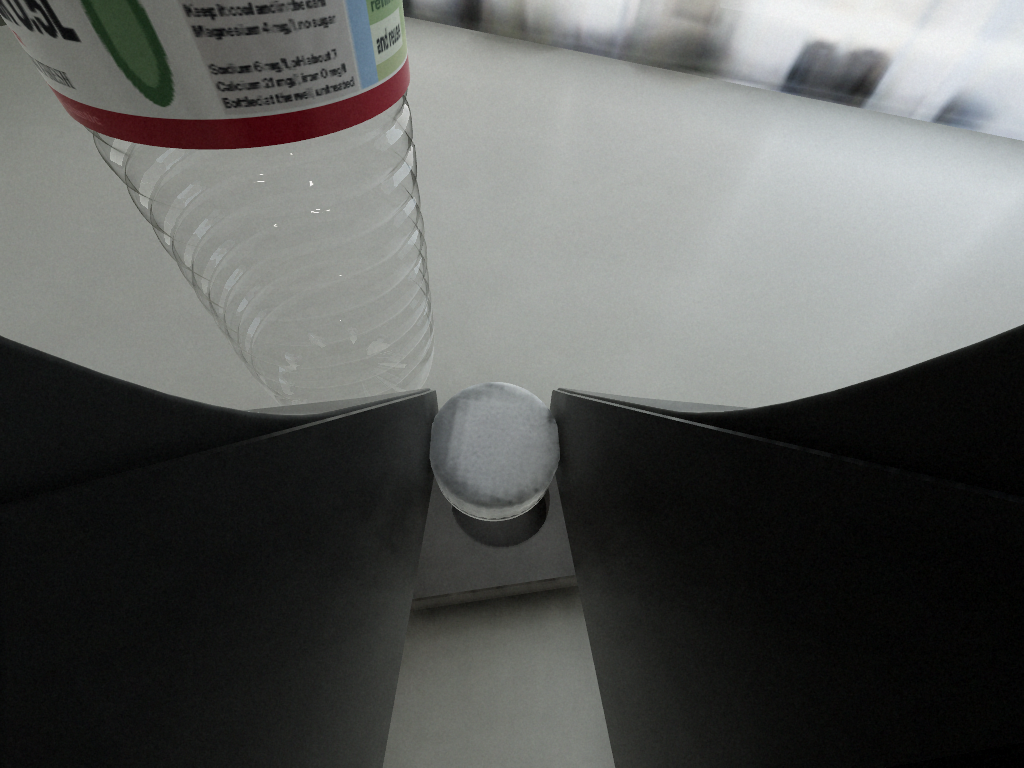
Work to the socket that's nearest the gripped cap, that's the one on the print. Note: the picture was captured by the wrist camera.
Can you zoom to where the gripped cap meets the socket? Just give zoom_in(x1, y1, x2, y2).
zoom_in(360, 320, 640, 600)
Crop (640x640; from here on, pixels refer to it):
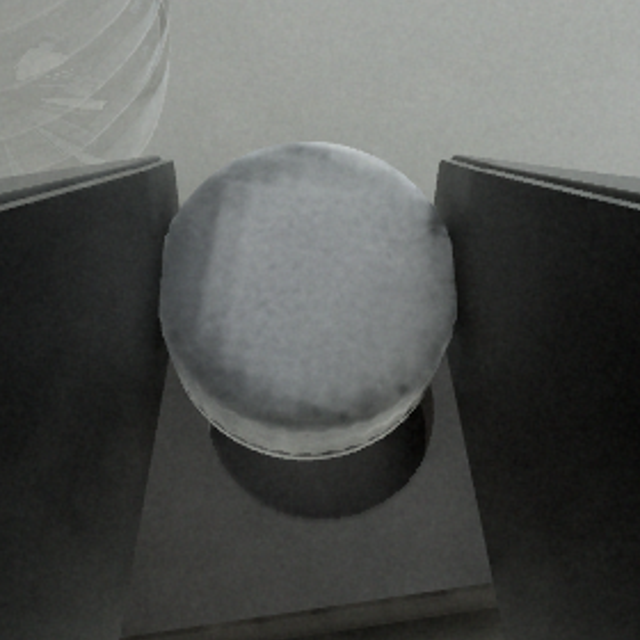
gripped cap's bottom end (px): (307, 318)
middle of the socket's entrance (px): (321, 403)
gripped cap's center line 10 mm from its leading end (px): (308, 288)
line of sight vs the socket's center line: 22°
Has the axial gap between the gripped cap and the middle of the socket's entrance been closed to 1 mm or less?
no
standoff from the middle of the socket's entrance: 32 mm
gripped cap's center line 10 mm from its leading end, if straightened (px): (310, 270)
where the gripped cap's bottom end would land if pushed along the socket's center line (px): (300, 430)
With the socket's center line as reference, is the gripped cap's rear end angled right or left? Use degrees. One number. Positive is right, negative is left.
0
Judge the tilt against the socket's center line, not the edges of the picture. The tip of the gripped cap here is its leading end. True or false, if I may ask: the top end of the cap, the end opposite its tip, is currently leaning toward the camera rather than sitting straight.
True
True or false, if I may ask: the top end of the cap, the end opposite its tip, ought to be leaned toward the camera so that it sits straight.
False
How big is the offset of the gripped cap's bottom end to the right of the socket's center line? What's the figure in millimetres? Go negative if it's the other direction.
-2
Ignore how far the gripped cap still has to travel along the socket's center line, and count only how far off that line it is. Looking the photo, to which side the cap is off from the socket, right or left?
Left
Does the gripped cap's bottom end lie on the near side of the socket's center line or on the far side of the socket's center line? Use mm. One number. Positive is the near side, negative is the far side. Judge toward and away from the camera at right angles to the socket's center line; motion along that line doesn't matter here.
4
